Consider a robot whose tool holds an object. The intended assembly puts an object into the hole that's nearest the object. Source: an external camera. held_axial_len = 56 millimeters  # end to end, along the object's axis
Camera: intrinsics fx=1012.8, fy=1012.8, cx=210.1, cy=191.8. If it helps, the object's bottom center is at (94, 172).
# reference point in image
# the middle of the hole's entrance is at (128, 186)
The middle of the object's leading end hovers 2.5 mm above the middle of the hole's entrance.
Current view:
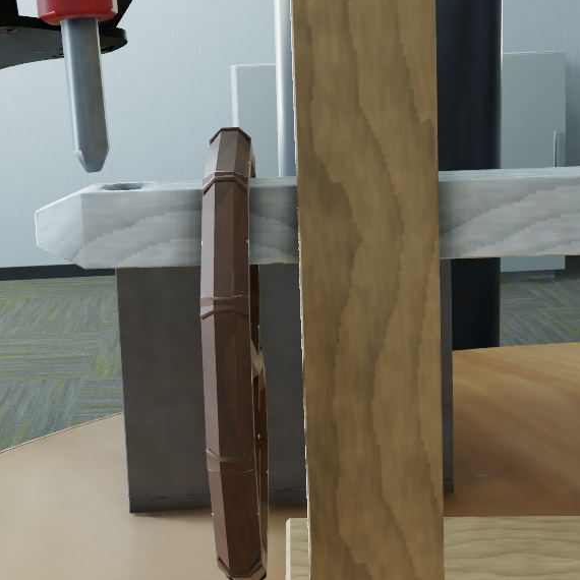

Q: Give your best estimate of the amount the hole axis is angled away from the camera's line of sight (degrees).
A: 82.9 degrees
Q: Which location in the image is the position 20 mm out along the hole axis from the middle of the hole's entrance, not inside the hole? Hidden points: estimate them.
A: (121, 70)
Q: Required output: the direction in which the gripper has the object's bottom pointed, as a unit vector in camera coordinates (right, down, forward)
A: [0.09, 0.99, 0.04]
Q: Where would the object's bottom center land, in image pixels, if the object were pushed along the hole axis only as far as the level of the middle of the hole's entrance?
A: (94, 186)
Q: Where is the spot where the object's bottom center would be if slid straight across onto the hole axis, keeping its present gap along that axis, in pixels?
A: (127, 172)
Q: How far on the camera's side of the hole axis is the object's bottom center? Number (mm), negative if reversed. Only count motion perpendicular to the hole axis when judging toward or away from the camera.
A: -3.1
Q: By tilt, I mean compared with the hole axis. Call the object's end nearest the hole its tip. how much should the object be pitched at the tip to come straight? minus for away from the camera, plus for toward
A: -5.7°
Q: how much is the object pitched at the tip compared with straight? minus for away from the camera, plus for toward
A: +5.7°
